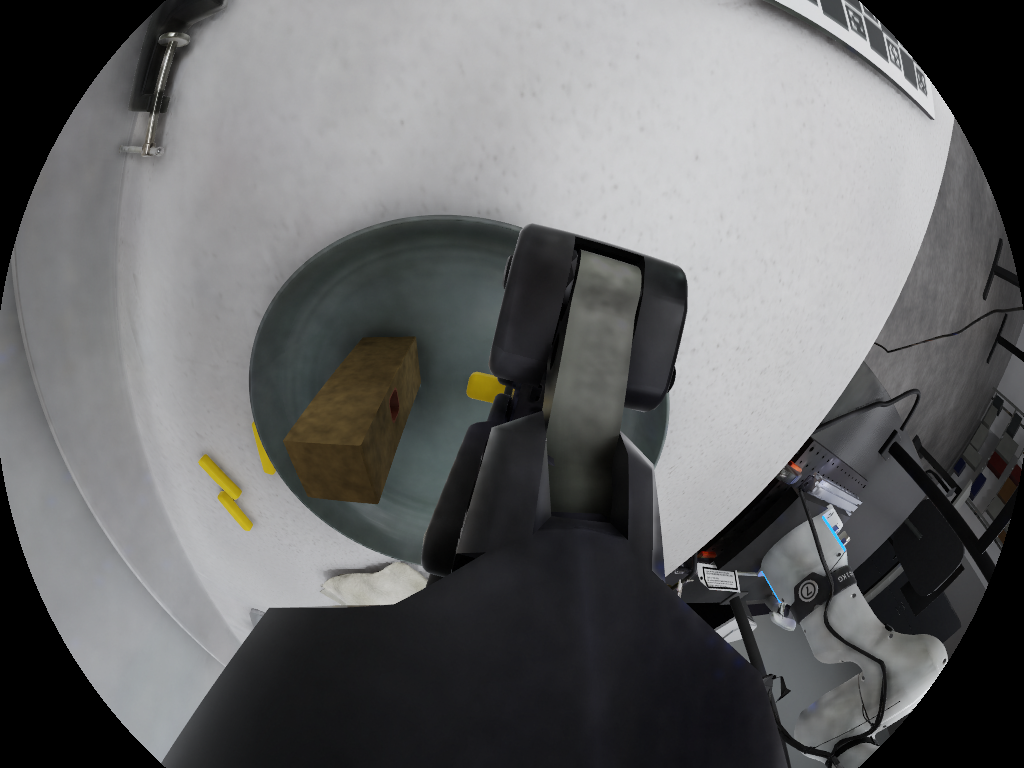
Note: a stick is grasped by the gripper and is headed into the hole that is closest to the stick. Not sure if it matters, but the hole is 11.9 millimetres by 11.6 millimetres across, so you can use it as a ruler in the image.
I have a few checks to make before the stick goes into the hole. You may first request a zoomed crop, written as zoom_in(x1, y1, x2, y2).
zoom_in(380, 310, 570, 500)
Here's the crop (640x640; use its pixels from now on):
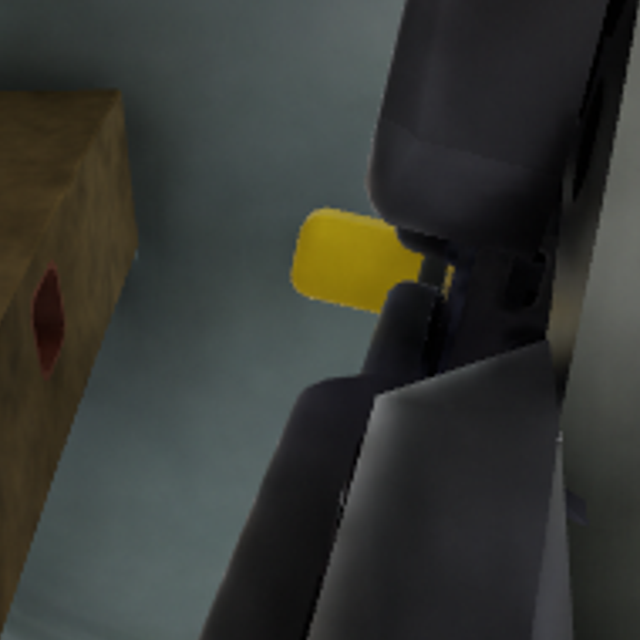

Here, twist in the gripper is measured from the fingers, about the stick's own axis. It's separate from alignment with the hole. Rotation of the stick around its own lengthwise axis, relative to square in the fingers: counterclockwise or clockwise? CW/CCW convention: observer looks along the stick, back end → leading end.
clockwise

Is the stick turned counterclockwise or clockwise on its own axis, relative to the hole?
clockwise

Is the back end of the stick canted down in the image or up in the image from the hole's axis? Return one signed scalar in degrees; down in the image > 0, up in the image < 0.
13

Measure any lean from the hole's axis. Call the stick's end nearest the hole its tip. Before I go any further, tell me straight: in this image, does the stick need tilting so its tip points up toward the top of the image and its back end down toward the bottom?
No

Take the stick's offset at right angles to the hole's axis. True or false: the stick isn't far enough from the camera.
False
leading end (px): (297, 247)
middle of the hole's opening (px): (49, 320)
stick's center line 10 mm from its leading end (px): (372, 264)
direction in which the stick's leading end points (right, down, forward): [-0.97, -0.22, -0.04]
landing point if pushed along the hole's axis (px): (56, 246)
